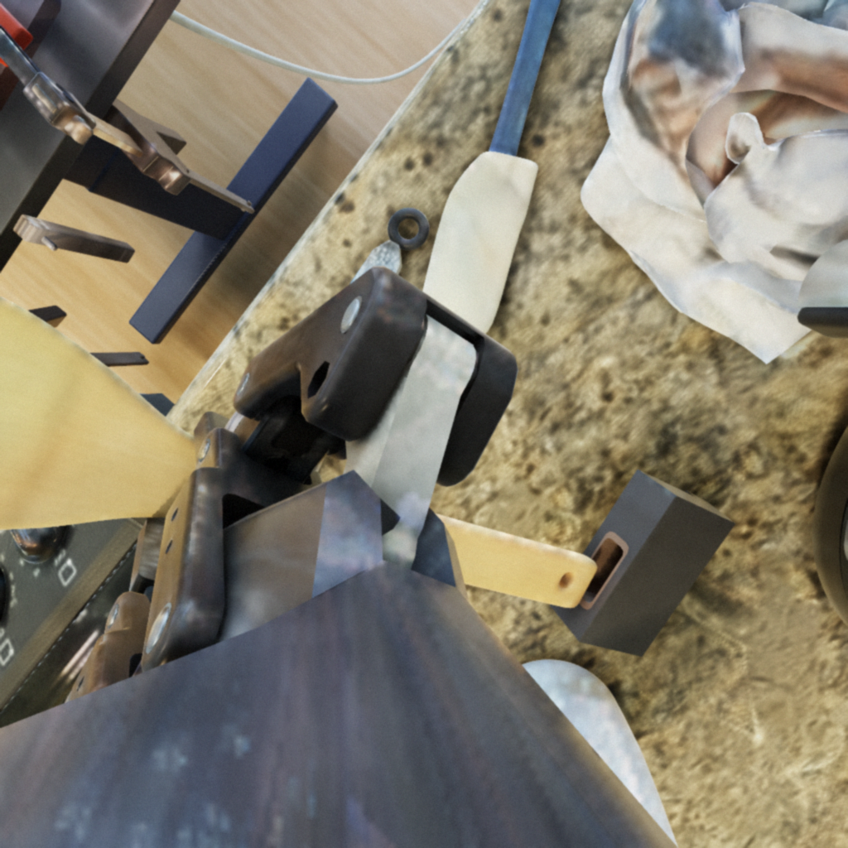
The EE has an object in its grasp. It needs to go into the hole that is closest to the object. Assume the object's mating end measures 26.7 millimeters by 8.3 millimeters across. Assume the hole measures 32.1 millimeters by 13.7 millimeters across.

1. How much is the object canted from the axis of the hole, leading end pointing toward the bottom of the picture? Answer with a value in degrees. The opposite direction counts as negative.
-1

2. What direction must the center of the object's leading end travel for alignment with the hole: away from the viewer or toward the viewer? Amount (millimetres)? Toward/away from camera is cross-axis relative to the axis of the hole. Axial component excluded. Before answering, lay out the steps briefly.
Leading end at (583, 583), hole at (598, 570)
Gap along the axis ≈ 2.2 mm
Pushed straight in, it lands at (586, 584)
Its miss has a component of 8.5 px away from the viewer
Scale that way ≈ 1.62 px/mm
Offset = 8.5 / 1.62 = 5.2 mm
Answer: toward, 5.2 mm

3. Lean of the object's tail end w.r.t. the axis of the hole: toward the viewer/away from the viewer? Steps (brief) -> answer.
Leading end at (583, 583)
50 mm back along its center line: (517, 566)
If it were straight, that would be at (507, 560)
The difference has a component of 9.9 px toward the viewer
At about 1.51 px/mm, that's 9.9 / 1.51 = 6.6 mm
Its tail end leans asin(6.6 / 50) = 8° that way, so its leading end points away from the viewer
Answer: toward

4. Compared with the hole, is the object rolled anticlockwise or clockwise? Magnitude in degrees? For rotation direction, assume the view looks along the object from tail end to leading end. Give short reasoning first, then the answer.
Across its leading end, its midline runs from (572, 603) to (594, 562)
Matched to the hole, that would run from (570, 602) to (596, 564)
So it's rolled about 6° anticlockwise
Answer: anticlockwise, 6°

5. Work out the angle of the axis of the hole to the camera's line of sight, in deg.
41°

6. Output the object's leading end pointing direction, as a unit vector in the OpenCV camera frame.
[0.75, 0.32, 0.59]

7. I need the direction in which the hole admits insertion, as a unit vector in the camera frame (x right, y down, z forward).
[0.81, 0.34, 0.47]

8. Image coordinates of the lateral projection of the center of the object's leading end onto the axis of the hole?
(595, 569)
